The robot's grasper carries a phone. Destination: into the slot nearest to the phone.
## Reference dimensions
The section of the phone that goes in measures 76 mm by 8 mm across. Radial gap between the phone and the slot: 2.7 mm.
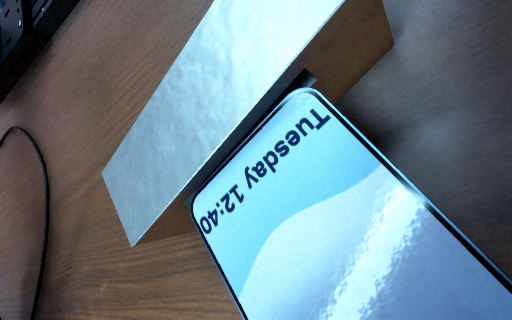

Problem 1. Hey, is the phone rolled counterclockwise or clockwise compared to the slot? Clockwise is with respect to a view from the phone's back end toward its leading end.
clockwise

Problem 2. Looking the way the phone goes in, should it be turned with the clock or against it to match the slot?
Against it

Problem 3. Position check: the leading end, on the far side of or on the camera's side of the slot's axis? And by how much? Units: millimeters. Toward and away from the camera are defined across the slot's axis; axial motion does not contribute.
1 mm to the camera's side

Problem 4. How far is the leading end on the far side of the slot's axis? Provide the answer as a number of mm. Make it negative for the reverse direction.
-1

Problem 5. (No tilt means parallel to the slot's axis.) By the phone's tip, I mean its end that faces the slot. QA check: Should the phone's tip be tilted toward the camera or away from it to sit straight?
The tip should be tilted 2.5° toward the camera.
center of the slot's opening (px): (244, 147)
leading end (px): (242, 148)
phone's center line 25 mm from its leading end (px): (275, 194)
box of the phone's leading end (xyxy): [189, 85, 303, 197]
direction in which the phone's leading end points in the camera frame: [-0.53, -0.73, 0.43]
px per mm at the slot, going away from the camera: 1.0

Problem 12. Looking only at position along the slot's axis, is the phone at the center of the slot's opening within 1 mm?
yes
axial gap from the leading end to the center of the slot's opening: 1 mm
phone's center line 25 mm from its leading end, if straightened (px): (276, 194)
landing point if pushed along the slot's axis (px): (242, 146)
